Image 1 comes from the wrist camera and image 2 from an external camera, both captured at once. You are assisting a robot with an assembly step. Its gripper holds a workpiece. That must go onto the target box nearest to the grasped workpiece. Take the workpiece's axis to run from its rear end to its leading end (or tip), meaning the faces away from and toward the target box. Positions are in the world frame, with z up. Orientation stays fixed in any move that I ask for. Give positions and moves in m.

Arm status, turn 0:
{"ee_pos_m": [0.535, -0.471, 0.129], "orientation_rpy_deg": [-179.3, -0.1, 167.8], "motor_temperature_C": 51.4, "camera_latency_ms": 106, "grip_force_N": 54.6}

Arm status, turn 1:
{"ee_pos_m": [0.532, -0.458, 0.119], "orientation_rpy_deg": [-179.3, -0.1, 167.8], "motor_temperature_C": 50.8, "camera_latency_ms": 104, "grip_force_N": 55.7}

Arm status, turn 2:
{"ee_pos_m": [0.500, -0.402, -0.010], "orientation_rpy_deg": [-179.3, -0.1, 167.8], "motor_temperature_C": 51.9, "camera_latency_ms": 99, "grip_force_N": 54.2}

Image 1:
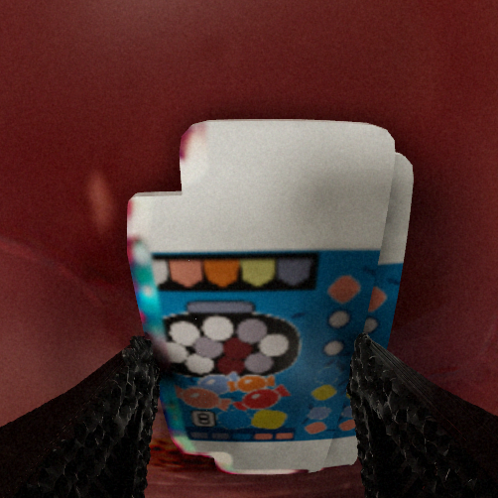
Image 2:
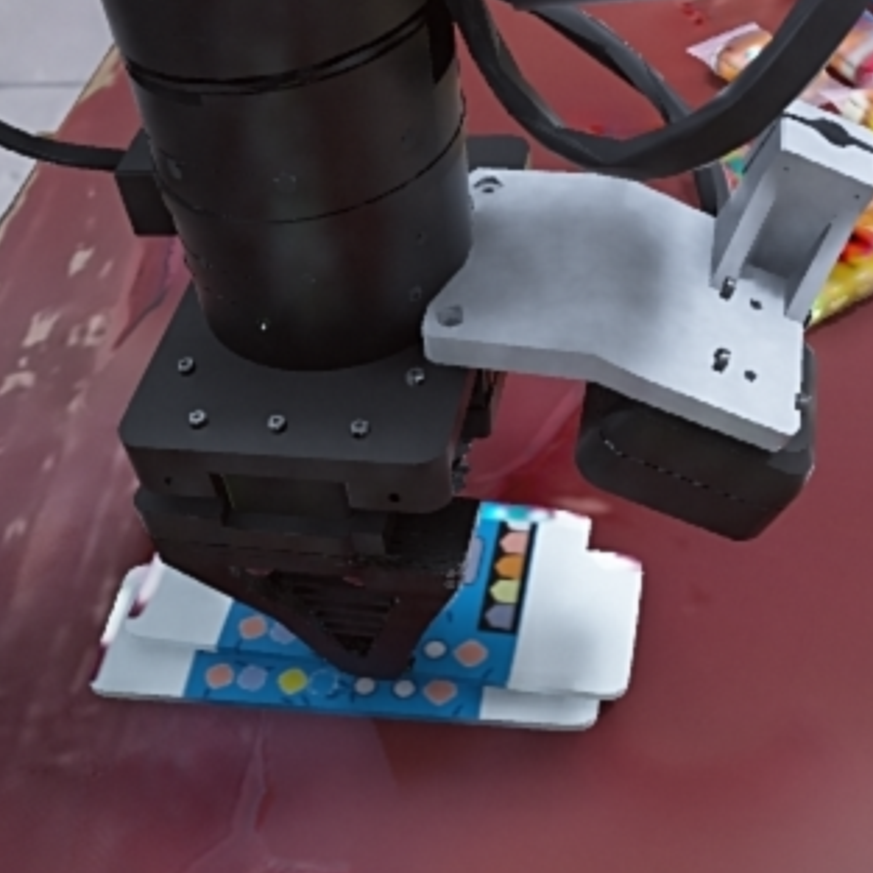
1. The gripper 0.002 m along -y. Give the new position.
[0.500, -0.404, -0.010]
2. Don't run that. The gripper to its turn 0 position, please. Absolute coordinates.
[0.535, -0.471, 0.129]
